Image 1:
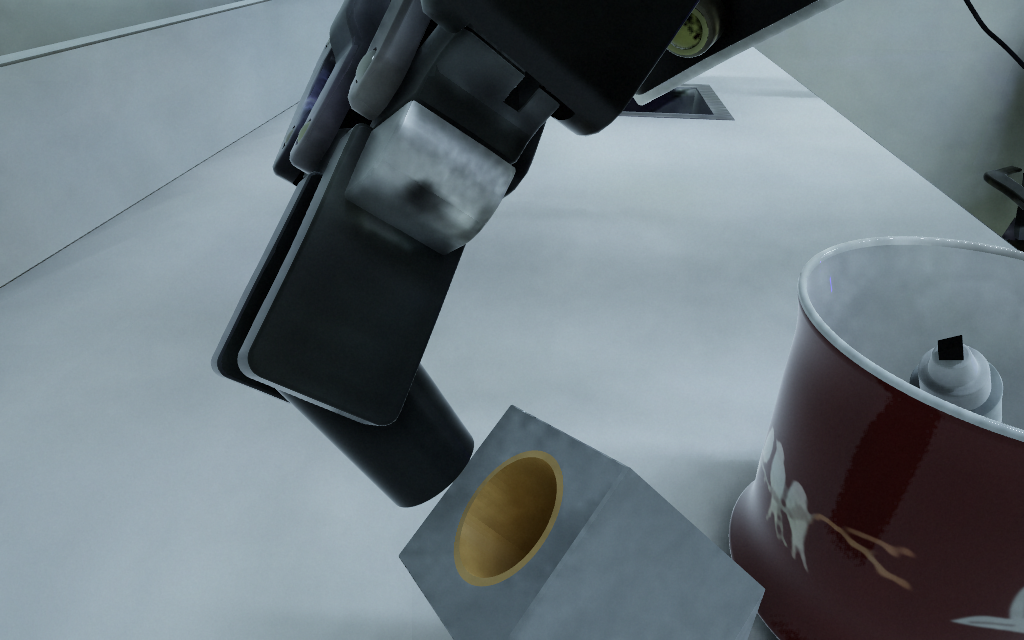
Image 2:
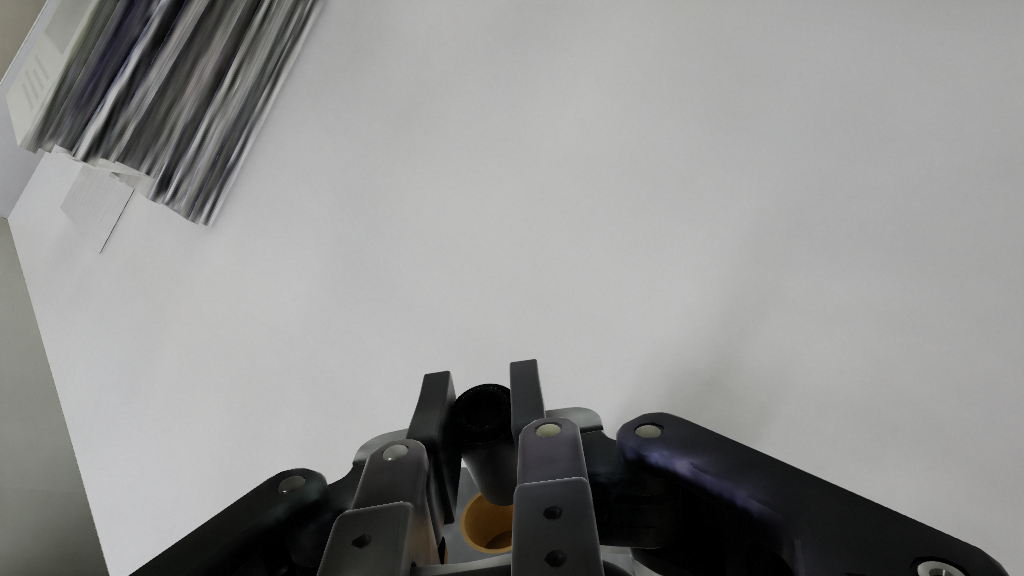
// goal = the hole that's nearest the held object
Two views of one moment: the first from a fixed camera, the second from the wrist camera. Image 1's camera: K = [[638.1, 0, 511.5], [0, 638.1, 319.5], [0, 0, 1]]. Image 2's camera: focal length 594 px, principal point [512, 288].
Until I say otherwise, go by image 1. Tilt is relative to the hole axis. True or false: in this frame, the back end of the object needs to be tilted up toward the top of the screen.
False
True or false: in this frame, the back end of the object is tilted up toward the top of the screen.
True
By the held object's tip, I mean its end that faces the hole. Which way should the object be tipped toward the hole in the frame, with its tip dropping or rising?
rising
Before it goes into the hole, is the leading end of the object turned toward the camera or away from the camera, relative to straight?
toward
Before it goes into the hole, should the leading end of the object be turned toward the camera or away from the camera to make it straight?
away
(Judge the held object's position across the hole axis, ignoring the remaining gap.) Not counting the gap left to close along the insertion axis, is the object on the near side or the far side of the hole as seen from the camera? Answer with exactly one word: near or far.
far
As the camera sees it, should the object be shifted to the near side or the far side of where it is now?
the near side
